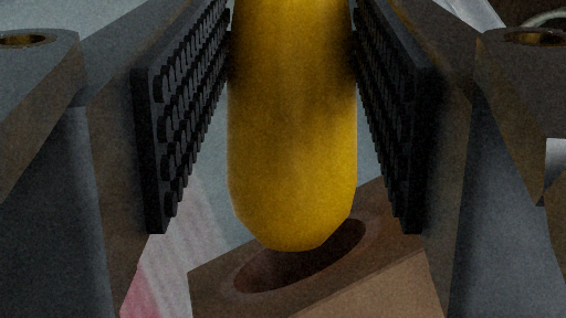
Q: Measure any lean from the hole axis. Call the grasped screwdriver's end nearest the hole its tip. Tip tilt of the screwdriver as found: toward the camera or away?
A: As found, the tip is tilted 5° away from the camera.
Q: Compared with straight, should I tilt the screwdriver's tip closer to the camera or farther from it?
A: Closer to the camera.
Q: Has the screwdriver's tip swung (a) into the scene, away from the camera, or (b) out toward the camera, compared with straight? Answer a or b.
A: a
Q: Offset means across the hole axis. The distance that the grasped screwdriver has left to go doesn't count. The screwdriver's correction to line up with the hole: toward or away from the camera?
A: Away
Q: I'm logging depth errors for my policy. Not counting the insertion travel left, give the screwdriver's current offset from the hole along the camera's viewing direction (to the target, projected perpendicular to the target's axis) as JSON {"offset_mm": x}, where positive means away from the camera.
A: {"offset_mm": -4.1}
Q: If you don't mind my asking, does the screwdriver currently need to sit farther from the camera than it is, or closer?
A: farther
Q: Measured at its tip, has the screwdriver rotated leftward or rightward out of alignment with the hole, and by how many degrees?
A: Leftward, 23°
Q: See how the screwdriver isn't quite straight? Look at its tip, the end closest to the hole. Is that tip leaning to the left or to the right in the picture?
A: Left
